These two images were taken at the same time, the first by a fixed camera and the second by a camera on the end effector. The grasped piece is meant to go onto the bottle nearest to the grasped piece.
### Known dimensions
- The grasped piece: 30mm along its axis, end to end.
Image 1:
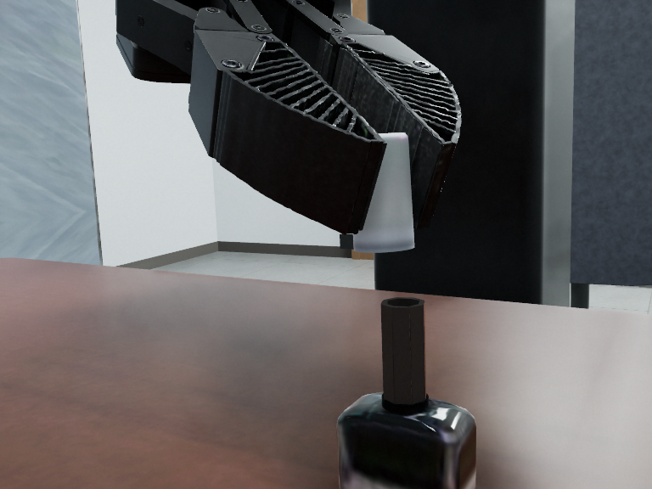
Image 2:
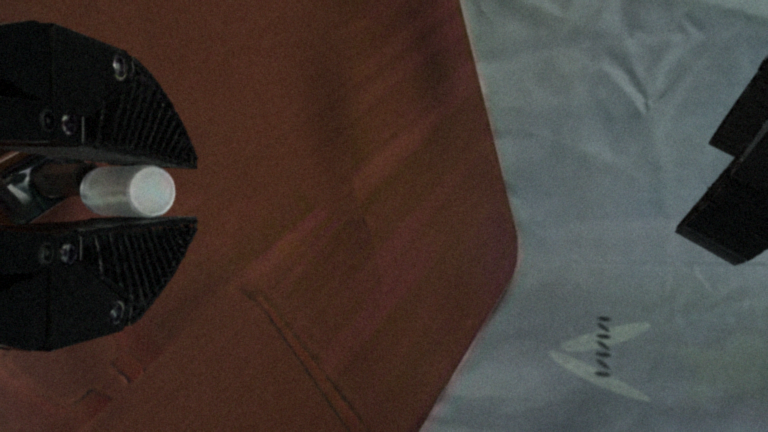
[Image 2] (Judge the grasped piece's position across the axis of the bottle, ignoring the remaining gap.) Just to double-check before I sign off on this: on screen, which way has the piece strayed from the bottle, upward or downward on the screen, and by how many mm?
Downward, 4.1 mm
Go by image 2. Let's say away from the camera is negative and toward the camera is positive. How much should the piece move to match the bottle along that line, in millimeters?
-2.2 mm
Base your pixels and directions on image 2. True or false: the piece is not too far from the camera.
True
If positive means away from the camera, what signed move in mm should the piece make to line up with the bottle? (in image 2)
+2.2 mm
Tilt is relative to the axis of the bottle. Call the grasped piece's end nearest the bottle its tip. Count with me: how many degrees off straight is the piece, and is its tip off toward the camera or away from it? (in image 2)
3 degrees, away from the camera.
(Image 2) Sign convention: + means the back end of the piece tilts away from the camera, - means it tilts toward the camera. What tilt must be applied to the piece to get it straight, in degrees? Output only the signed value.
+3
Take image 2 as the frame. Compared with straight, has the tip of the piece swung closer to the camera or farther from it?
farther
